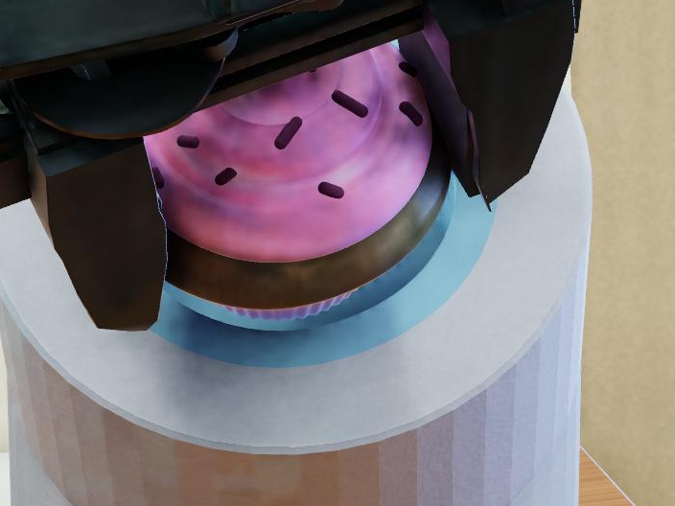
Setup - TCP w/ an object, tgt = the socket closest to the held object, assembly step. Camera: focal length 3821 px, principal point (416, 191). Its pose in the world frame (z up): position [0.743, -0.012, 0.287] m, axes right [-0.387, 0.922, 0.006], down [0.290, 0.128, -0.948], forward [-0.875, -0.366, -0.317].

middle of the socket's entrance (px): (285, 181)
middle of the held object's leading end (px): (278, 238)
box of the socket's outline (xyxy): [114, 40, 455, 329]
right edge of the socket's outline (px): (457, 171)
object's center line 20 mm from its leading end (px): (275, 166)
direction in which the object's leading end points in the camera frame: [-0.01, 0.54, 0.84]
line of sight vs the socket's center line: 32°
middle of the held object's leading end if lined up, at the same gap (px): (285, 176)
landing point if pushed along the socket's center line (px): (278, 244)

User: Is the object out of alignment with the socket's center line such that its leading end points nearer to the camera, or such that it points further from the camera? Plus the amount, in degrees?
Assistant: nearer, 1°

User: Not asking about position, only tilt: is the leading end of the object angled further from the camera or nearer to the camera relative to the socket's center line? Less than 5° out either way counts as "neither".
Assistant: neither

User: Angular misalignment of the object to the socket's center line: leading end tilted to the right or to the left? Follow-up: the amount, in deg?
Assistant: left, 1°

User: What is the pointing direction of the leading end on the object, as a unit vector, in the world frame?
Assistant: [-0.58, -0.25, -0.78]

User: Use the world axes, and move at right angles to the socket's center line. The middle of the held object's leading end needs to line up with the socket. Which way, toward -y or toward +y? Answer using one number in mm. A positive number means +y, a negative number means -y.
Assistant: -3

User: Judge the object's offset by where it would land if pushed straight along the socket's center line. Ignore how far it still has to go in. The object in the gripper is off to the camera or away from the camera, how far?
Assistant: To the camera, 11 mm.

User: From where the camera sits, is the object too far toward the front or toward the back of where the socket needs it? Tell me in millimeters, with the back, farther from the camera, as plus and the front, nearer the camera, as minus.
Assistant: -11 mm

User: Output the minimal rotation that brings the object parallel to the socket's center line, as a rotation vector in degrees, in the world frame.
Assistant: [0, 1, 0]

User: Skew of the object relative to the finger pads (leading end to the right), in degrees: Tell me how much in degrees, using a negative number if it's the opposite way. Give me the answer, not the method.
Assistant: 0
